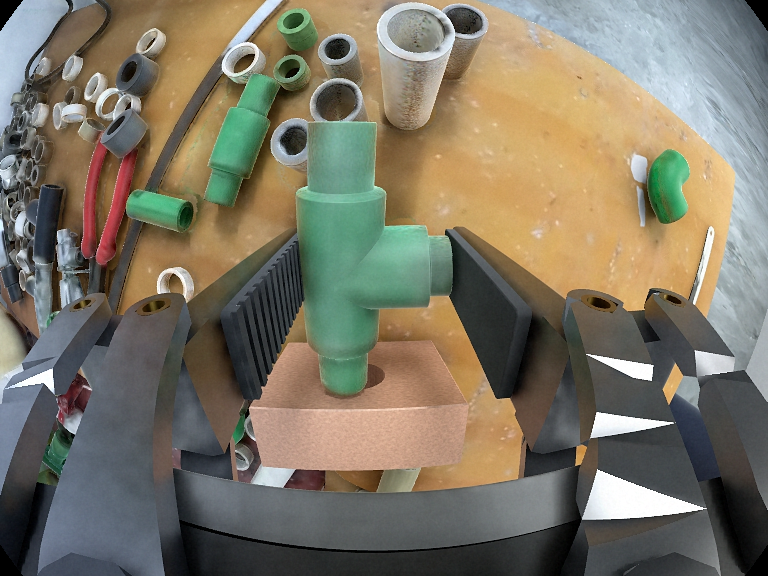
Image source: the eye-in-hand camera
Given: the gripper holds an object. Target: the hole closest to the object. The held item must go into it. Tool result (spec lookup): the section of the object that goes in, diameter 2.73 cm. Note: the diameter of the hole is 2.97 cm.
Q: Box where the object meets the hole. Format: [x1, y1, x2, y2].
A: [210, 180, 550, 520]
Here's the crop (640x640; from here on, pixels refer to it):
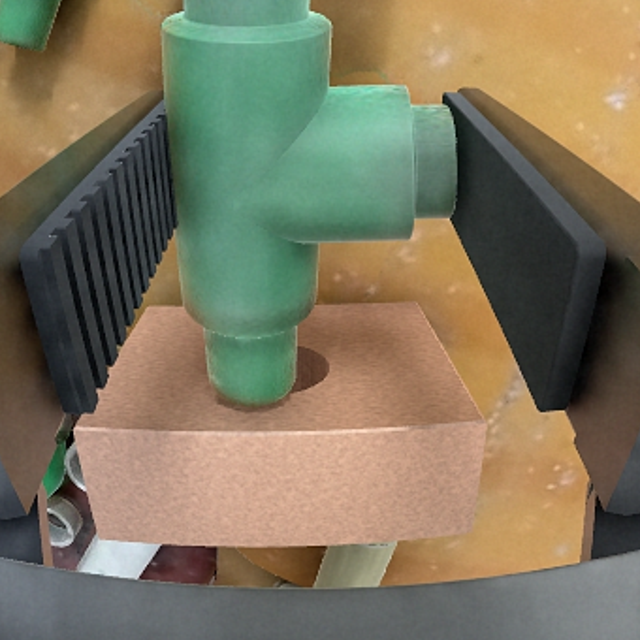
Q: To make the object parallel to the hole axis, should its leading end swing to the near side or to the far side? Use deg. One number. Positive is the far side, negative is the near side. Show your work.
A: If it were straight, the object would be seen about 63° from end-on
It's seen about 43° from end-on
Its back end leans 63 - 43 = 20° to the near side, so its leading end points to the far side
Answer: -20
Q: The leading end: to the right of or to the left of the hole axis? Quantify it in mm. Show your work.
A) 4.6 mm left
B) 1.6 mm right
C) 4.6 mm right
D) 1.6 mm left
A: Leading end at (252, 375), hole at (270, 367)
Gap along the axis ≈ 5.6 mm
Pushed straight in, it lands at (253, 396)
Its miss has a component of 18.9 px left
Scale that way ≈ 4.12 px/mm
Offset = 18.9 / 4.12 = 4.6 mm
Answer: A
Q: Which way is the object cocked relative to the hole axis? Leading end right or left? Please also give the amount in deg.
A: 0°
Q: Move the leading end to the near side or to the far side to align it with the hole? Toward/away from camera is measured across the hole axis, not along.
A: far side
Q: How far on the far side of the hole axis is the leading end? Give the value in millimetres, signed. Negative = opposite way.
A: -14.9
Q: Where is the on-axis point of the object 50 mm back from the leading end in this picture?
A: (244, 180)
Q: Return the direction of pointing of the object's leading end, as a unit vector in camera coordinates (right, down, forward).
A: [-0.04, 0.86, 0.50]
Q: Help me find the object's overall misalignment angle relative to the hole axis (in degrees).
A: 20°
